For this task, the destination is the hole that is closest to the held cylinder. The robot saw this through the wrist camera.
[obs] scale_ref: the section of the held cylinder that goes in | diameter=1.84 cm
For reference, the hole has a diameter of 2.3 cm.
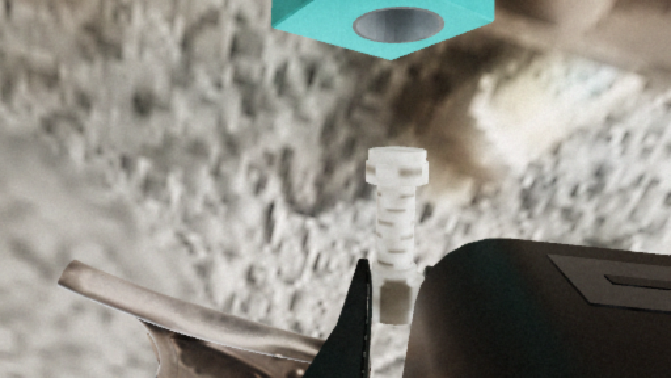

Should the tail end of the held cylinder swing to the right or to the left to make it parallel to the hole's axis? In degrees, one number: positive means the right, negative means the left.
1
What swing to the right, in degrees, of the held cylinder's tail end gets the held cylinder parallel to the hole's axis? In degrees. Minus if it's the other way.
1
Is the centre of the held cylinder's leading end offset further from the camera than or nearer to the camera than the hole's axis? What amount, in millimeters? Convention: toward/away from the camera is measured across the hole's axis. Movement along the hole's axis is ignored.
further, 7.9 mm
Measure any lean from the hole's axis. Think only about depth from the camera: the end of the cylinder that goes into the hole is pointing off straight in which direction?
Toward the camera
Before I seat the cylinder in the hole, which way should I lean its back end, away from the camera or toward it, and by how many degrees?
Toward the camera, by 13 degrees.
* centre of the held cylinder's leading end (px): [397, 148]
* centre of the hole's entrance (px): [397, 26]
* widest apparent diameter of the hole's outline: 83 px
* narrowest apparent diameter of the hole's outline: 33 px
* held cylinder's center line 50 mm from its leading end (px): [393, 304]
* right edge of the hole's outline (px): [439, 25]
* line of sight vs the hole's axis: 68°
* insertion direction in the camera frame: [0.02, -1.00, 0.03]
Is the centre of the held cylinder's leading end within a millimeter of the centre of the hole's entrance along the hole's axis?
no
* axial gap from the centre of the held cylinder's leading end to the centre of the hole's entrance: 33.3 mm
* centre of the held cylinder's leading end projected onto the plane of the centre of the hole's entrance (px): [399, 37]
